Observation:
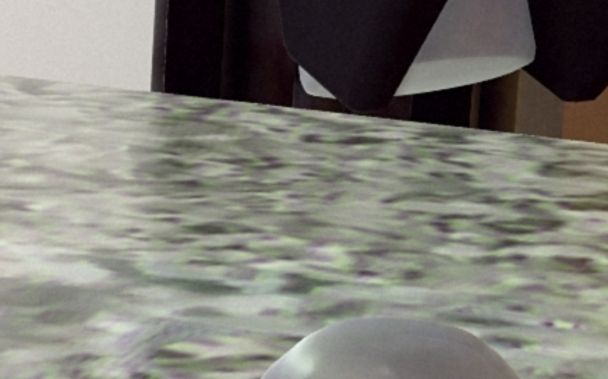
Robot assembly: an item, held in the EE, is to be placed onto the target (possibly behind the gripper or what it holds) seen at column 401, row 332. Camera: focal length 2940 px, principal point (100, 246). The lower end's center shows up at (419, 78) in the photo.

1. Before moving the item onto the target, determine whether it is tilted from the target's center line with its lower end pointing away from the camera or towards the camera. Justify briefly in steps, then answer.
If it were straight, the item would be seen about 80° from end-on
It's seen about 98° from end-on
Its rear end leans 98 - 80 = 18° away from the camera, so its lower end points towards the camera
Final answer: Towards
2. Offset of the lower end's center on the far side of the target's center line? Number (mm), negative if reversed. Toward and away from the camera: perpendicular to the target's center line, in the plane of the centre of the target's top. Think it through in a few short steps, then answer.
Lower end at (419, 78), target at (401, 332)
Gap along the axis ≈ 25.5 mm
Pushed straight on, it lands at (401, 333)
Its miss has a component of 0.6 px towards the camera
Scale that way ≈ 2.6 px/mm
Offset = 0.6 / 2.6 = 0.2 mm
Final answer: -0.2
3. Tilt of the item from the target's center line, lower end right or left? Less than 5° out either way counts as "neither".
Right
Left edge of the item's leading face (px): (302, 95)
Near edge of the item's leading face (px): (412, 62)
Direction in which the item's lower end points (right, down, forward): [0.13, 0.99, -0.10]
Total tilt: 22°
